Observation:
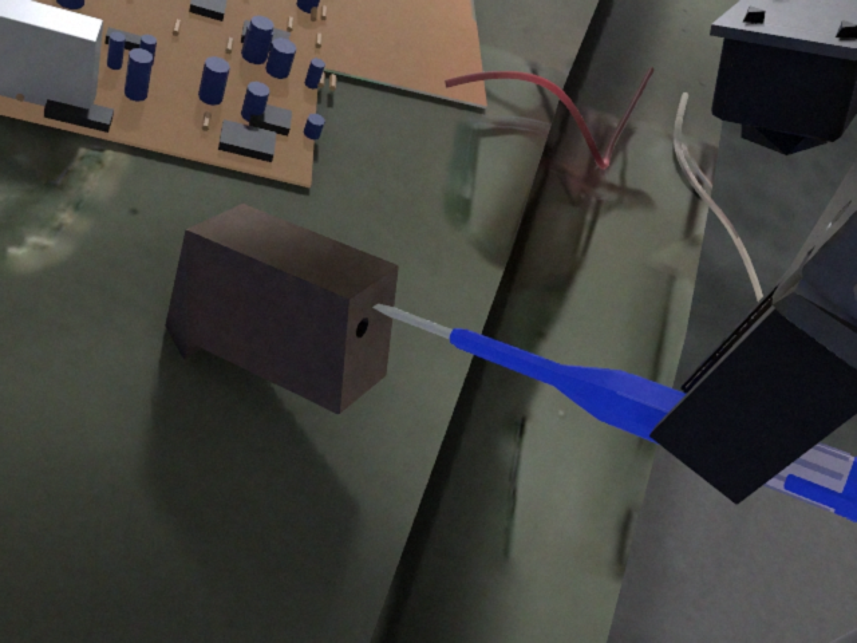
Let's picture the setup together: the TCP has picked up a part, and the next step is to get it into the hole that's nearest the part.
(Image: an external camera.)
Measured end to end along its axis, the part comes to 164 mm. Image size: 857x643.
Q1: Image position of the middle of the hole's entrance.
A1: (362, 327)
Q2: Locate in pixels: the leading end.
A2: (375, 305)
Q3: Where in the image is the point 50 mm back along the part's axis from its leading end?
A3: (525, 362)
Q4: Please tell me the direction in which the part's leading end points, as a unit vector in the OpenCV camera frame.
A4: [-0.85, -0.32, 0.42]
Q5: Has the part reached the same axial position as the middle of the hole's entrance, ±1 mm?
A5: yes
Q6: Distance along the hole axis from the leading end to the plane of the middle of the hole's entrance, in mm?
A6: 0.4 mm
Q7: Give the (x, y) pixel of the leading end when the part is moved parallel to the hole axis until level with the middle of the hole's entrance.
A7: (373, 304)
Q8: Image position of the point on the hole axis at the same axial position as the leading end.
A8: (363, 328)
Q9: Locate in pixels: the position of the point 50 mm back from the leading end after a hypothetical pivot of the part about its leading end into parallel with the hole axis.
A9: (524, 368)
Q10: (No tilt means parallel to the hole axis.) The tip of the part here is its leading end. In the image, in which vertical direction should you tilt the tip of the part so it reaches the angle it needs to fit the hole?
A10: Up
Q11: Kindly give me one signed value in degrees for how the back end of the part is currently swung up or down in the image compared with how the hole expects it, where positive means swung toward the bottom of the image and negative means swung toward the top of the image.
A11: -2°
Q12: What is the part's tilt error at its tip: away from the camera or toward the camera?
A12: The tip is off by 2° away from the camera.
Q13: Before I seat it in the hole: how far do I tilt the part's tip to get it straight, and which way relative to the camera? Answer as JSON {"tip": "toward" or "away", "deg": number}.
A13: {"tip": "toward", "deg": 2}
